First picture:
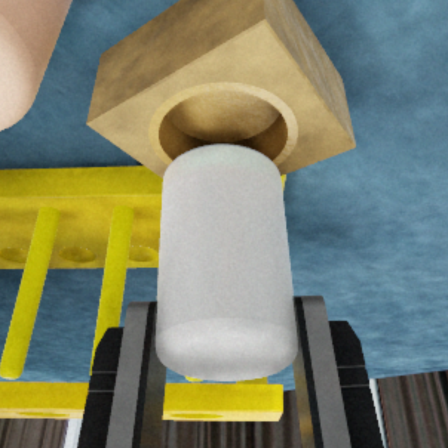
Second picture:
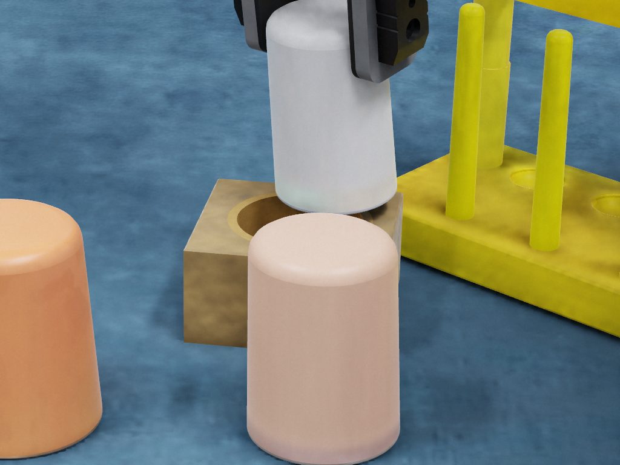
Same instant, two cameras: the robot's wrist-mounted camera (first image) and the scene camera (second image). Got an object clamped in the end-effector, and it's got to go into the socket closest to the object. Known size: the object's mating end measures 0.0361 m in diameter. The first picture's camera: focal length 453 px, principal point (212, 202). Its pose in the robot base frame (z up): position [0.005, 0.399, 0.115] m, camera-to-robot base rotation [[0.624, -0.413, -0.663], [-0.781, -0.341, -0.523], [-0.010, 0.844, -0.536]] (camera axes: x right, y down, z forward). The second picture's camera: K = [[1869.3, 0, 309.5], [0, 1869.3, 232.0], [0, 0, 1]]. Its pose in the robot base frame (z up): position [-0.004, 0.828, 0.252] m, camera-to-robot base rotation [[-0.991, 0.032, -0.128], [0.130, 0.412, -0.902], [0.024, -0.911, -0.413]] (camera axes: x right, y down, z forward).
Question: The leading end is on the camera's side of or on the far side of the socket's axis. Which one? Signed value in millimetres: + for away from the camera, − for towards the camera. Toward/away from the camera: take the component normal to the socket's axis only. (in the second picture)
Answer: 11

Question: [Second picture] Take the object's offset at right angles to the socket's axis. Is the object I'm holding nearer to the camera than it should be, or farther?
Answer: It's farther than it should be.

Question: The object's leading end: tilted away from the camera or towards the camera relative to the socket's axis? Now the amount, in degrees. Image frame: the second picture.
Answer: away, 3°

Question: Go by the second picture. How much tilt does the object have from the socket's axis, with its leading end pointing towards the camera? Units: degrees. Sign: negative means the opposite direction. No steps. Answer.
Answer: -3

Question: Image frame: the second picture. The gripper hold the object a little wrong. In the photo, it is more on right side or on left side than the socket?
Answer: Right side

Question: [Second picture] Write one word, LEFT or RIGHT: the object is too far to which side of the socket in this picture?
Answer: RIGHT

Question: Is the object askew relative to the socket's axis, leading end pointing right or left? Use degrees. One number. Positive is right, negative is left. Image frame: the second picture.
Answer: 3

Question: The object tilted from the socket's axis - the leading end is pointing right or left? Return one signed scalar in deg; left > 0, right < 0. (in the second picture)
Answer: -3
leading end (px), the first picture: (221, 184)
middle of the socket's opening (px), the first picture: (223, 138)
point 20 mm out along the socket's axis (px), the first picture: (223, 197)
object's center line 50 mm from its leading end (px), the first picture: (223, 344)
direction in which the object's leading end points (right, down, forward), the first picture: [0.01, -0.80, 0.60]
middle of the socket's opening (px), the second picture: (300, 219)
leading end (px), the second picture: (336, 188)
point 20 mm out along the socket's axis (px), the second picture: (301, 155)
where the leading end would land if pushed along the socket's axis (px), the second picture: (335, 205)
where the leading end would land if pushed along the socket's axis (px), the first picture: (221, 169)
